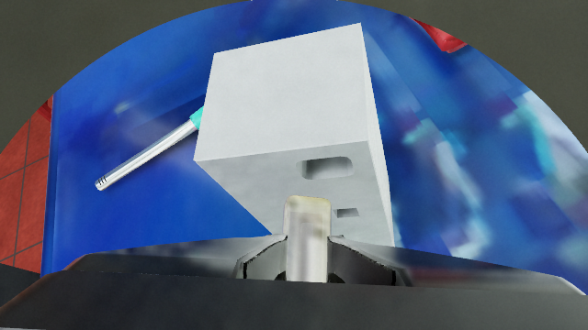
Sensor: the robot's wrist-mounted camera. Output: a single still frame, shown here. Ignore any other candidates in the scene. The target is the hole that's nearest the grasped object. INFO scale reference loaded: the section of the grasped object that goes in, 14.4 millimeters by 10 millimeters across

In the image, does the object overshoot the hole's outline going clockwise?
Yes.
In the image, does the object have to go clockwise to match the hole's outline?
No.
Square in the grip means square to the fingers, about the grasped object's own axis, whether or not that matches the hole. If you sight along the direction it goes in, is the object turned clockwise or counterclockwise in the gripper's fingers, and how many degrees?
Clockwise, 9 degrees
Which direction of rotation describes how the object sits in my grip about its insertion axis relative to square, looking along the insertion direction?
Clockwise
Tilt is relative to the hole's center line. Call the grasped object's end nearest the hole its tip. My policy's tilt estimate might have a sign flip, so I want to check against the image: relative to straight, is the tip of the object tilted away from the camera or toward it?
The tip is tilted toward the camera.
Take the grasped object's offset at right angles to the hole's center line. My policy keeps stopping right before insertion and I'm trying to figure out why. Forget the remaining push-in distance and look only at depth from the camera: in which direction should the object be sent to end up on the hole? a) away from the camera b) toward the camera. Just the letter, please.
a
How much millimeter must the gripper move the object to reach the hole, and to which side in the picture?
6 mm to the right
